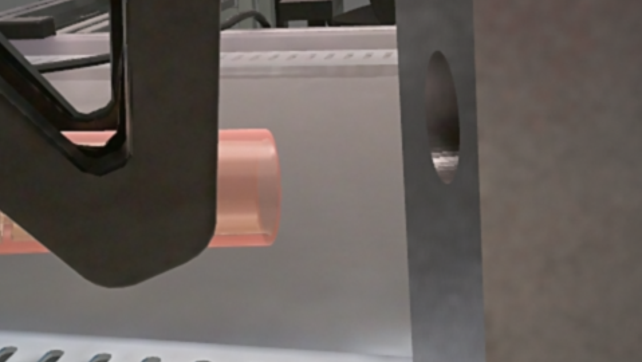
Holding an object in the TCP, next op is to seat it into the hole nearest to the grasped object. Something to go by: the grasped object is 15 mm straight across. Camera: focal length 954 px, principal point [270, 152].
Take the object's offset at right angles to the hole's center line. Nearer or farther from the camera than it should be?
farther

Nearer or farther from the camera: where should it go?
nearer

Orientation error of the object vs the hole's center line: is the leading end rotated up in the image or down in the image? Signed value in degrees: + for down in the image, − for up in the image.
+4

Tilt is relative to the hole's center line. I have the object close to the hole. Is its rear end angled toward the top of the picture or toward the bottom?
Top

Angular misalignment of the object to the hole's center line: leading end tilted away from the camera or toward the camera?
away

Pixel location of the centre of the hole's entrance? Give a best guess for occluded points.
[441, 117]

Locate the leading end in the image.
[267, 187]

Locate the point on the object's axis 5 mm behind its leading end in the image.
[229, 188]

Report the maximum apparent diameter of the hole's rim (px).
134 px

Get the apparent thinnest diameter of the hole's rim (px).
33 px

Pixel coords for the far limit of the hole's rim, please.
[426, 120]

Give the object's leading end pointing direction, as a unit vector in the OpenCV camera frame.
[0.98, -0.02, 0.22]

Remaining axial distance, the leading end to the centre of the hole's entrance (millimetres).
23 mm

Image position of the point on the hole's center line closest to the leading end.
[263, 132]

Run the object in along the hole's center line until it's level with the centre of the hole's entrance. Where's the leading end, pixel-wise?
[443, 172]

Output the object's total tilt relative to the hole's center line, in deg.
10 degrees
